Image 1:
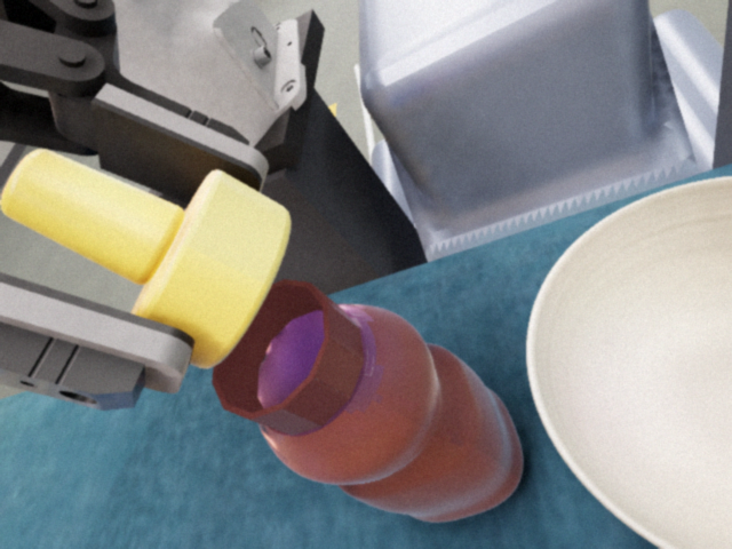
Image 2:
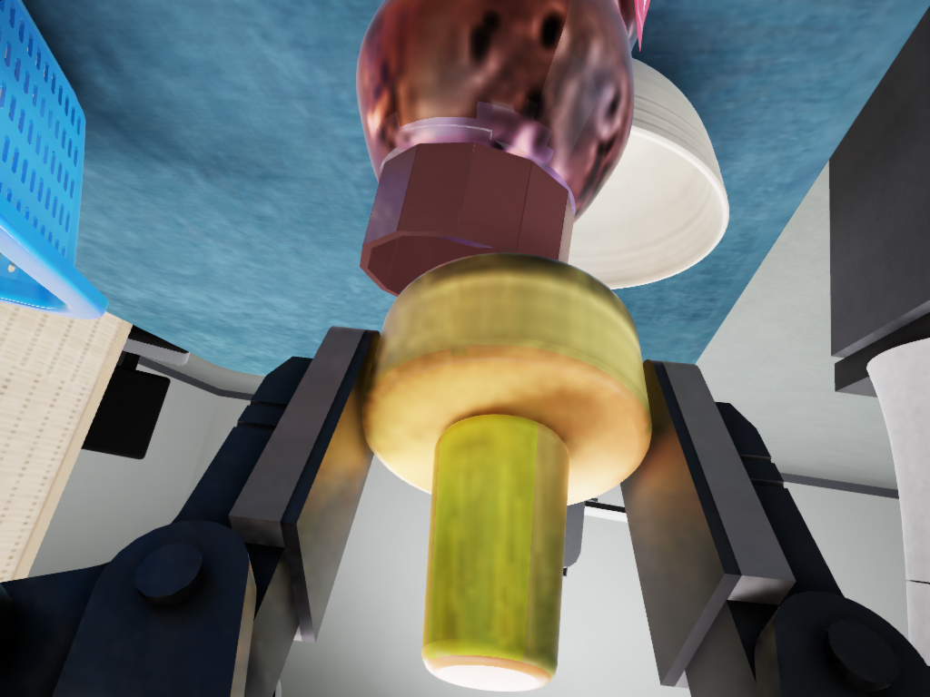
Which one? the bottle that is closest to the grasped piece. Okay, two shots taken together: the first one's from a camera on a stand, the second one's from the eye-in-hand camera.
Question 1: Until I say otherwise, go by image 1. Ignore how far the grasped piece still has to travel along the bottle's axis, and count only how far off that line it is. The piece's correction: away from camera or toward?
Toward the camera.

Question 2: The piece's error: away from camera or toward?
Away from the camera.

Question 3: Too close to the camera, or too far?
Too far.

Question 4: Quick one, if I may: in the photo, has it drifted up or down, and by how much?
Up, 8 mm

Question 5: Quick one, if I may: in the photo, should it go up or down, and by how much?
Down, 8 mm

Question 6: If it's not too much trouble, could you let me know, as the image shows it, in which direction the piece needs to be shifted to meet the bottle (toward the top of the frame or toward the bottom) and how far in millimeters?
Toward the bottom of the frame, 8 mm

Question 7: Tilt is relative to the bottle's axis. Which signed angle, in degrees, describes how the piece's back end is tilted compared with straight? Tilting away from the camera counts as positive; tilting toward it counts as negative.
+24°

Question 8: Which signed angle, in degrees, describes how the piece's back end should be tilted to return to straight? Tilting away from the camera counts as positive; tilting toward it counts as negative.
-24°

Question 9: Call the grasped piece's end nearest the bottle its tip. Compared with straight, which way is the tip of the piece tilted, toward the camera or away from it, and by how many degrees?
Toward the camera, 24°
